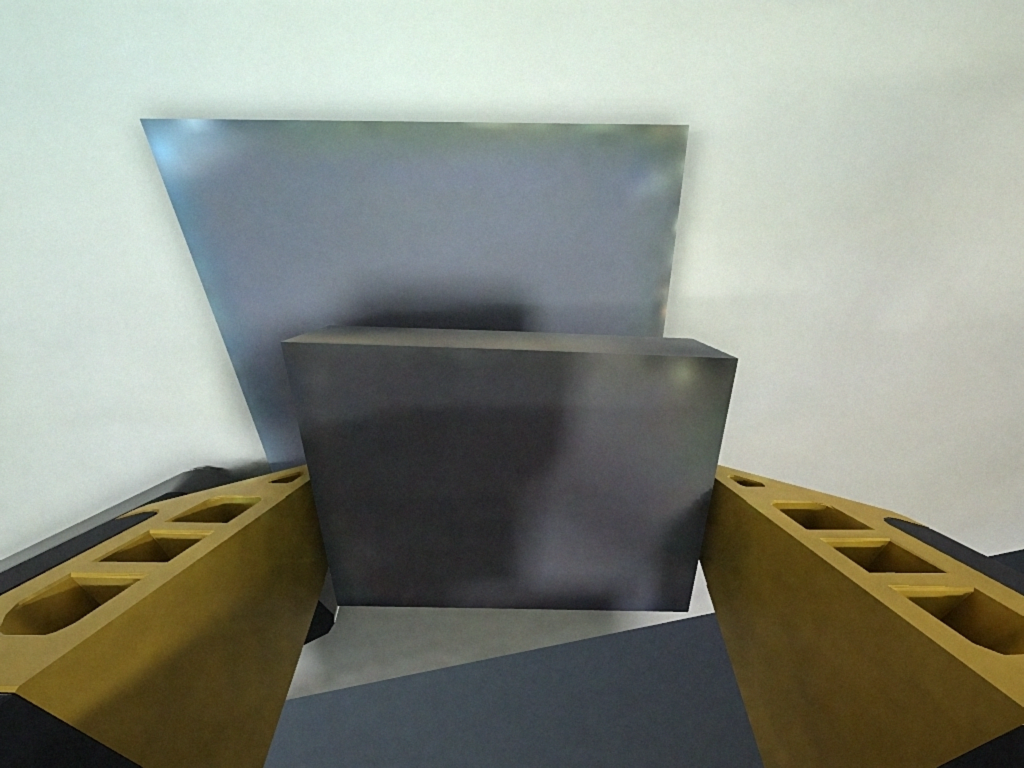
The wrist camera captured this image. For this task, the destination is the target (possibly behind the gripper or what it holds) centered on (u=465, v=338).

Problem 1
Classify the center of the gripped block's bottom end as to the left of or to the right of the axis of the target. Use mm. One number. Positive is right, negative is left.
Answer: 3
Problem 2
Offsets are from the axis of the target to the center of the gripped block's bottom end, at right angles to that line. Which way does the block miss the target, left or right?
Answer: right
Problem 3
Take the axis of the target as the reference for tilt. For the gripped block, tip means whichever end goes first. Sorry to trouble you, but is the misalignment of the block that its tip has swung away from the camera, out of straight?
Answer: Yes
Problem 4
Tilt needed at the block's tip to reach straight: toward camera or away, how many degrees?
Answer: Toward, 6°
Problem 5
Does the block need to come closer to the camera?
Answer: Yes.
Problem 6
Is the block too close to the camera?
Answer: No.
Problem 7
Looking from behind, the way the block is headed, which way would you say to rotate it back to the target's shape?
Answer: Counterclockwise.
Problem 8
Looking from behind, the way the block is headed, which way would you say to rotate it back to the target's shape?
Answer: Counterclockwise.
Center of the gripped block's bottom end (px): (511, 451)
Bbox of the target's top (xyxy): [138, 117, 691, 515]
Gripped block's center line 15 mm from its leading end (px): (511, 482)
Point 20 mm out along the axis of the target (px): (470, 361)
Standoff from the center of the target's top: 12 mm
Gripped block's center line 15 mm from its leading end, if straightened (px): (522, 485)
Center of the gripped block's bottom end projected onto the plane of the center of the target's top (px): (504, 430)
